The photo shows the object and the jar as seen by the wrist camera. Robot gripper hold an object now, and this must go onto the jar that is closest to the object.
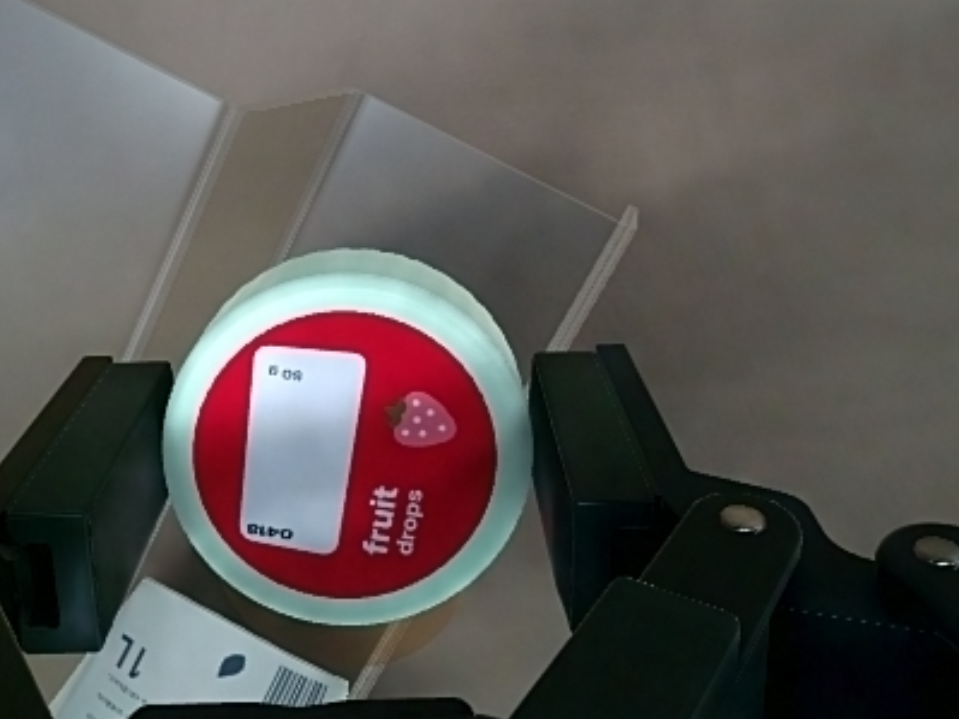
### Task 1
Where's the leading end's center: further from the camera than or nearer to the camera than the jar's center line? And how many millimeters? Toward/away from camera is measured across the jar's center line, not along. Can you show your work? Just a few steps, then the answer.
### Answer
Leading end at (354, 413), jar at (337, 554)
Gap along the axis ≈ 9.5 mm
Pushed straight on, it lands at (364, 389)
Its miss has a component of 163.4 px nearer to the camera
Scale that way ≈ 5.06 px/mm
Offset = 163.4 / 5.06 = 32.3 mm
Answer: 32.3 mm nearer
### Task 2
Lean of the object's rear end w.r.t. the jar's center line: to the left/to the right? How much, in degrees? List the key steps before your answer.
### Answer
Leading end at (354, 413)
10 mm back along its center line: (350, 438)
If it were straight, that would be at (342, 442)
The difference has a component of 6.0 px to the right
At about 6.52 px/mm, that's 6.0 / 6.52 = 0.9 mm
Its rear end leans asin(0.9 / 10) = 5° that way, so its leading end points to the left
Answer: 5° right
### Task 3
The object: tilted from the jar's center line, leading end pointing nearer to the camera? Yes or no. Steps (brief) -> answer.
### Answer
If it were straight, the object would be seen about 28° from end-on
It's seen about 22° from end-on
Its rear end leans 28 - 22 = 6° nearer to the camera, so its leading end points further from the camera
Answer: No
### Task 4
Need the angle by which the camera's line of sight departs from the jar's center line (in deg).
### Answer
35
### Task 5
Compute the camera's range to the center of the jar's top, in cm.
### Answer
19.5 cm
